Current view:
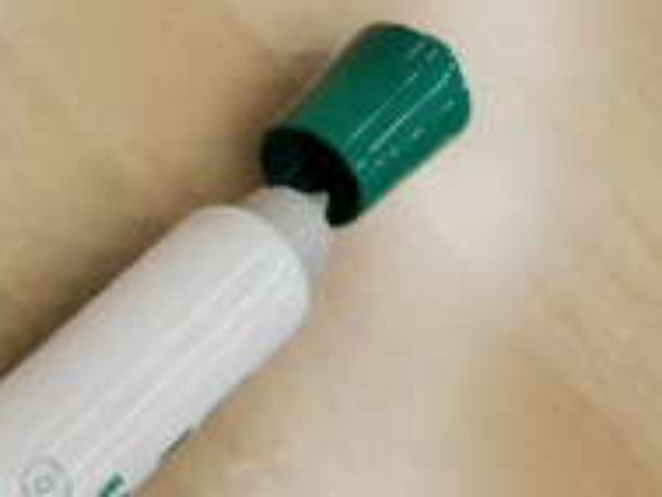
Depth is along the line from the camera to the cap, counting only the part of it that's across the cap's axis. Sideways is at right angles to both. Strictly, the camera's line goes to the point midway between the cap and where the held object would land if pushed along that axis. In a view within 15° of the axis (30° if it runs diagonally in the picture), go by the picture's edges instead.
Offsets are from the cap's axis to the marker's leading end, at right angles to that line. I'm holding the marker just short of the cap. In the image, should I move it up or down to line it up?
up
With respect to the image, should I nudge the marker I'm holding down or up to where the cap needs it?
up
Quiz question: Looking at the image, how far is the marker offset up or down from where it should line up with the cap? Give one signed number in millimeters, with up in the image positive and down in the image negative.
-2.8 mm
